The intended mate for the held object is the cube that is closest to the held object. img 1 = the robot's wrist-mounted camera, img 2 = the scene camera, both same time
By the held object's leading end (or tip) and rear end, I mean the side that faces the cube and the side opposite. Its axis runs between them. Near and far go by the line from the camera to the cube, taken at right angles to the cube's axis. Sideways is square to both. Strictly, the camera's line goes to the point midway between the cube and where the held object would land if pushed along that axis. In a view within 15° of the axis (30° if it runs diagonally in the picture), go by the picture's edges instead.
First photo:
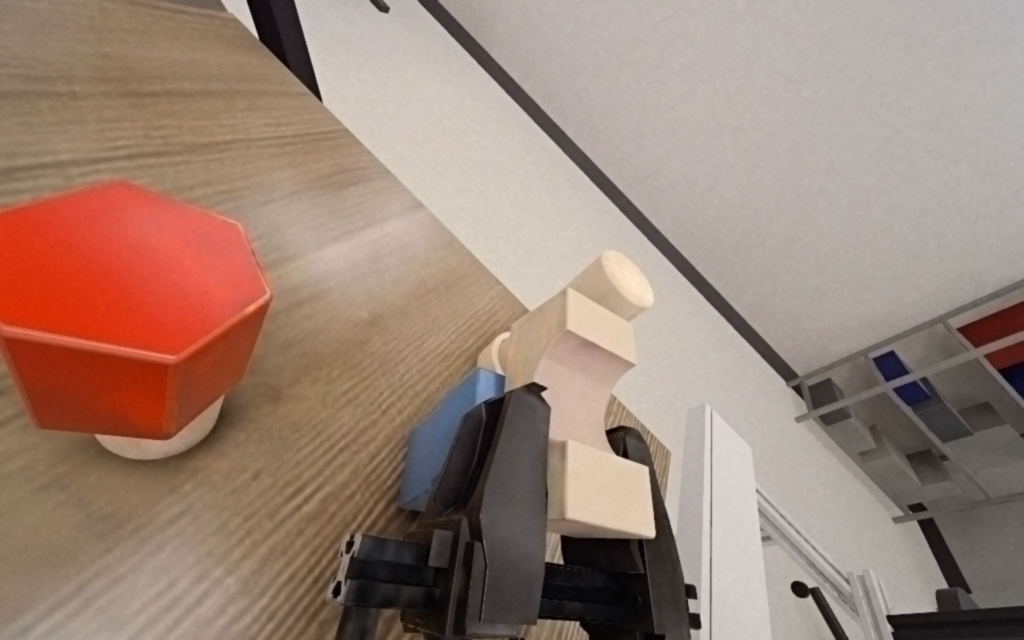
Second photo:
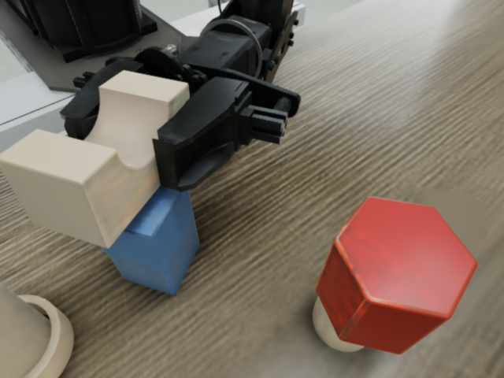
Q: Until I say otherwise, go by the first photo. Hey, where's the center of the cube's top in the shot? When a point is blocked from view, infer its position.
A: [514, 416]
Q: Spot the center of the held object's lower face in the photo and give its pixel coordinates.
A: [539, 422]
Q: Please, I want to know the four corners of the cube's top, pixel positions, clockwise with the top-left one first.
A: [476, 363], [547, 389], [554, 472], [472, 452]
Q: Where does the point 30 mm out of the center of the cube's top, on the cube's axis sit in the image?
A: [578, 374]
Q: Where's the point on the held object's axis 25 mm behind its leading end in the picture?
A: [598, 400]
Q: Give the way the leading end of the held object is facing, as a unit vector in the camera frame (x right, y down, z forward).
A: [-0.60, 0.41, 0.69]
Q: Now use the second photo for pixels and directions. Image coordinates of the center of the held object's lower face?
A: [124, 179]
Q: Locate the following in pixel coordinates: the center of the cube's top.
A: [136, 197]
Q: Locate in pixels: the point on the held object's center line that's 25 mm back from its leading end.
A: [108, 123]
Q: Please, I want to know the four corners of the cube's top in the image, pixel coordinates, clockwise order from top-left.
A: [122, 161], [188, 179], [152, 240], [79, 218]
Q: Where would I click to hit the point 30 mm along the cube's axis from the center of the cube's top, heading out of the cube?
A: [113, 141]
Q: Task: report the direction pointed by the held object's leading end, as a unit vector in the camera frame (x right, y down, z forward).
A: [-0.04, 0.73, 0.68]
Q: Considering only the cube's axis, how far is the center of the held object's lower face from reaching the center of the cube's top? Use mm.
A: 6 mm
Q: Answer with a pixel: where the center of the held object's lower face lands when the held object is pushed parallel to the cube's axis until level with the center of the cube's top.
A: [128, 189]
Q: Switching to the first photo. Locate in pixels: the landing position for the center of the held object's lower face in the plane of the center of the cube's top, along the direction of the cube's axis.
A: [528, 429]
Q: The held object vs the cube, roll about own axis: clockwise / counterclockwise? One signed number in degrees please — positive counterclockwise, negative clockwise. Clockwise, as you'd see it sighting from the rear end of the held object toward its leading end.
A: -1
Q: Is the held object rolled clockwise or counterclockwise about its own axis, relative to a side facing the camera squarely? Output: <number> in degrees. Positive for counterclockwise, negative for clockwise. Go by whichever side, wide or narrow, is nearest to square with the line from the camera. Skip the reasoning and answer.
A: -30
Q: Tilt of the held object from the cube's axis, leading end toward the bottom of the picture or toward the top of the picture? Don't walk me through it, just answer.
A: up
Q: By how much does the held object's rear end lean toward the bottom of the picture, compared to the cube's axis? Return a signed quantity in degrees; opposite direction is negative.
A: 7
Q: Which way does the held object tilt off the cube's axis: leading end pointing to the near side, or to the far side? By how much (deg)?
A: far side, 4°
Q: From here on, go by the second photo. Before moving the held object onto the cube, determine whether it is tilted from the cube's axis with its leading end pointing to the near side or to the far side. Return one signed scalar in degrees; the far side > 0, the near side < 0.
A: -7
